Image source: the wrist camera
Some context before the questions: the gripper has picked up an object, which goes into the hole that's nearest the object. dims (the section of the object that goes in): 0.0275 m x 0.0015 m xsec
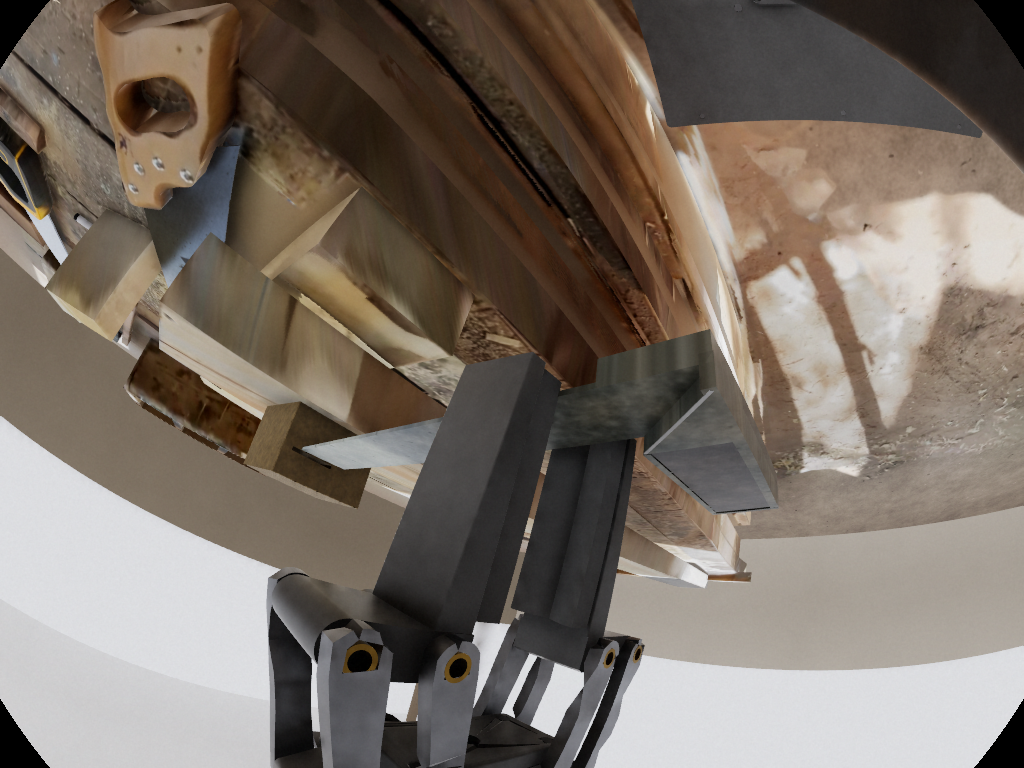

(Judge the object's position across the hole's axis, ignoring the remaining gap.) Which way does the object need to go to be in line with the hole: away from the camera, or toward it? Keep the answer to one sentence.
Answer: It needs to go away from the camera.
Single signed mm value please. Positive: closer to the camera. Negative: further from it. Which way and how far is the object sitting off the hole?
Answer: 1.9
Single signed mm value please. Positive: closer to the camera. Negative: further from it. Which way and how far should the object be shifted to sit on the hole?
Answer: -1.9
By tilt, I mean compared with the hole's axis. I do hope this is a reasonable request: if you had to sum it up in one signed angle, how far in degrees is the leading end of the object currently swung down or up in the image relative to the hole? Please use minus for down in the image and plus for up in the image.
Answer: -5°
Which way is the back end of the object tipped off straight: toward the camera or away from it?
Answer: The back end is tipped toward the camera.
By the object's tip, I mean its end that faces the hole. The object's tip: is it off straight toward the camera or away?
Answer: Away, by 6°.
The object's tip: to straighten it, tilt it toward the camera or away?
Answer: Toward, by 6°.
